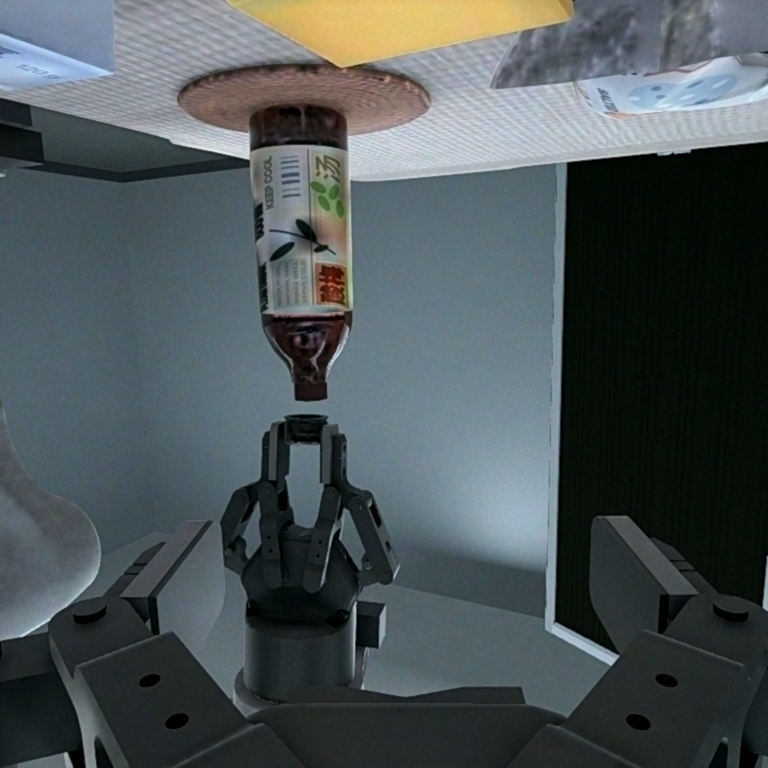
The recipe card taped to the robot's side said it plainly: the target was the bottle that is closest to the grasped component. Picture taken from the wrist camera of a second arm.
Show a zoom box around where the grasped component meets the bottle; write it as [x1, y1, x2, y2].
[250, 360, 350, 460]
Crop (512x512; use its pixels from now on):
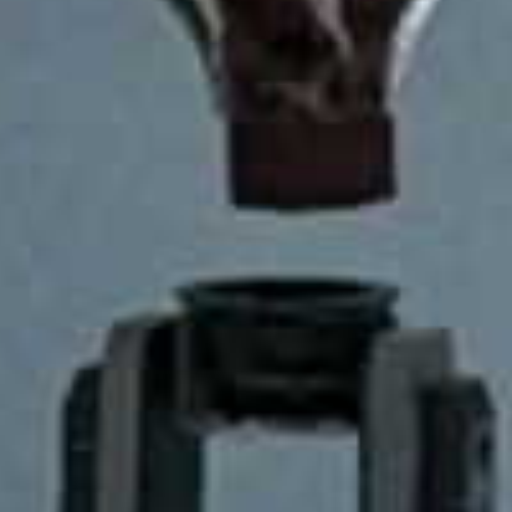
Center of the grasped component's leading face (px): (288, 289)
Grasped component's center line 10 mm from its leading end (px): (287, 364)
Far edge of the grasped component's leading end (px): (287, 276)
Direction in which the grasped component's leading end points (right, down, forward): [0.02, -1.00, -0.07]
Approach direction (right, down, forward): [-0.02, -0.98, -0.18]
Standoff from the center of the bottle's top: 9.4 mm
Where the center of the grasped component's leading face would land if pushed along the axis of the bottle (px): (284, 219)

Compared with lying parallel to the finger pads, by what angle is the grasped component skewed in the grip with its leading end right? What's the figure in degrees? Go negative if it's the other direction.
-1

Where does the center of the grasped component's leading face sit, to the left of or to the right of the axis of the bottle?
Left

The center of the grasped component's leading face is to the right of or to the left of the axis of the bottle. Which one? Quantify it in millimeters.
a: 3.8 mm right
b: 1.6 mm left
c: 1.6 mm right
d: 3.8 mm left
d

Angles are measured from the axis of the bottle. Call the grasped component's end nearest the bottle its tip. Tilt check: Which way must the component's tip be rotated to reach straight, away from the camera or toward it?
The tip must be rotated 6° toward the camera.

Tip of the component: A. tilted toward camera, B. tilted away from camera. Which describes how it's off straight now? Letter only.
B

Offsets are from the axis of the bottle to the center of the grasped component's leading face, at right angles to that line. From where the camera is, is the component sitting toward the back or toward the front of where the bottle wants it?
front

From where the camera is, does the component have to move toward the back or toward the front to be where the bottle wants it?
back

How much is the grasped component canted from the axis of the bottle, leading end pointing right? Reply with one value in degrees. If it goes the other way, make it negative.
3

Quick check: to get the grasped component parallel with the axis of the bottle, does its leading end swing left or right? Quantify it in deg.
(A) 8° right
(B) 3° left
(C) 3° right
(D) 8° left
B
